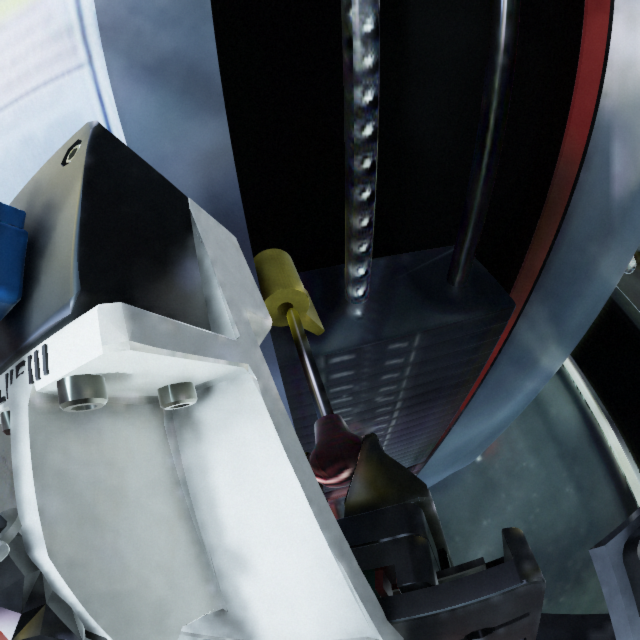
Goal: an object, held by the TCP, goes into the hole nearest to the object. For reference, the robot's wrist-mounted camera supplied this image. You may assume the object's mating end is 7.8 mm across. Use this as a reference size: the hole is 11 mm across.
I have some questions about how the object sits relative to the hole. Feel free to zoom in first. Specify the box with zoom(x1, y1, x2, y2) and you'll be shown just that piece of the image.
zoom(230, 260, 330, 360)
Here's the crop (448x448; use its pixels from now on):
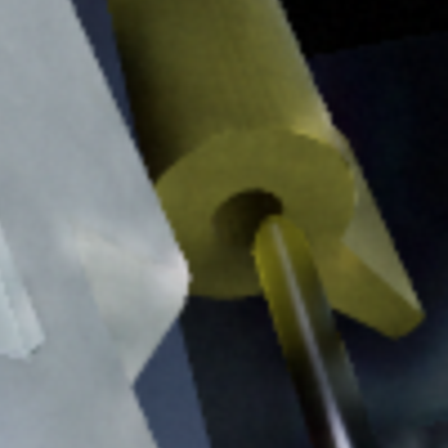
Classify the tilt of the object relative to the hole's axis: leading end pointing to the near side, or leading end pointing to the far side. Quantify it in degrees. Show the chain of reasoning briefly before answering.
Leading end at (273, 225)
30 mm back along its center line: (317, 360)
If it were straight, that would be at (328, 375)
The difference has a component of 16.1 px to the near side
At about 4.72 px/mm, that's 16.1 / 4.72 = 3.4 mm
Its back end leans asin(3.4 / 30) = 7° that way, so its leading end points to the far side
Answer: 7° to the far side
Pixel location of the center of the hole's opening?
(248, 218)
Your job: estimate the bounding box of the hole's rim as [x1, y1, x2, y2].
[211, 189, 284, 245]
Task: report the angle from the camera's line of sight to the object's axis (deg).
39
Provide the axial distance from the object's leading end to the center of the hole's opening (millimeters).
3.0
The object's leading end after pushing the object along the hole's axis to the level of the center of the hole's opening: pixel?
(268, 212)
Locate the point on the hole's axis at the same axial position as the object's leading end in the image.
(252, 231)
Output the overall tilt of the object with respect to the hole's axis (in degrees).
7
